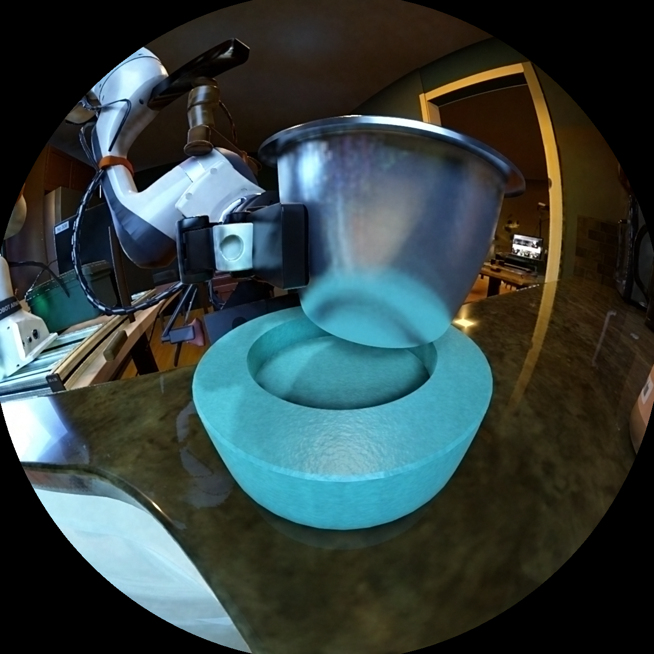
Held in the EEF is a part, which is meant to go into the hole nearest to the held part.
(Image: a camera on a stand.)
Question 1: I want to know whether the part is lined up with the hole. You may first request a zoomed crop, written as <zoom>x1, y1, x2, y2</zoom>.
<zoom>100, 160, 460, 520</zoom>
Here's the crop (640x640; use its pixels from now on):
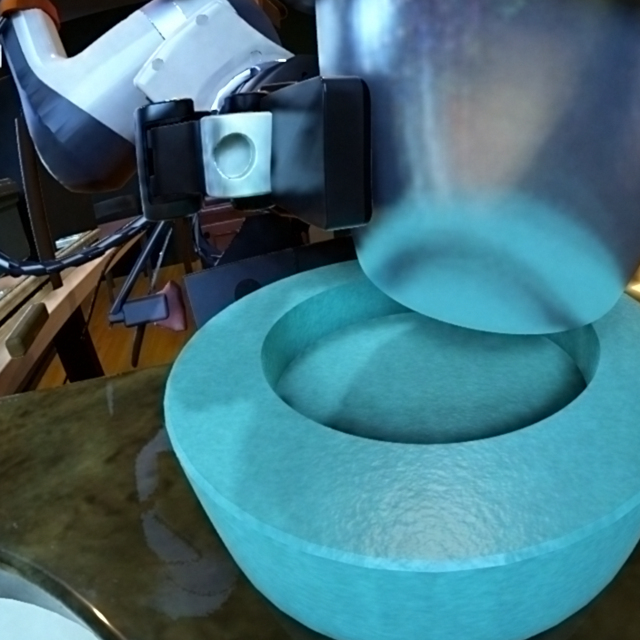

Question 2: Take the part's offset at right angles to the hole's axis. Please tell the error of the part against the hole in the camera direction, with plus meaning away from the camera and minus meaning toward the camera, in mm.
+17.7 mm

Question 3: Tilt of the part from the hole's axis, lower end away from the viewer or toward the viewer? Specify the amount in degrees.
away, 6 degrees

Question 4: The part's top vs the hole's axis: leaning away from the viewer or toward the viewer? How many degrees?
toward, 6 degrees

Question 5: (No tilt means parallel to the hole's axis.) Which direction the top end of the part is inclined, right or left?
It is inclined to the right.

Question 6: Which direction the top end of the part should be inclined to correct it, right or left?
It should be inclined to the left.

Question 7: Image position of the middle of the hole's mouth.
(429, 327)

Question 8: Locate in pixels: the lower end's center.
(489, 267)

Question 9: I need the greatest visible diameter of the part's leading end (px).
251 px

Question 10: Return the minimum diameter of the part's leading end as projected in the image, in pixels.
109 px

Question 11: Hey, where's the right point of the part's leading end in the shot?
(605, 281)

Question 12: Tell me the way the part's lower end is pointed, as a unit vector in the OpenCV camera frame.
[-0.05, 0.87, 0.49]

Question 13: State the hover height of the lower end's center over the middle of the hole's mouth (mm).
6.6 mm

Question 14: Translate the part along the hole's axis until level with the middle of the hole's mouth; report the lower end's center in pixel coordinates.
(488, 293)
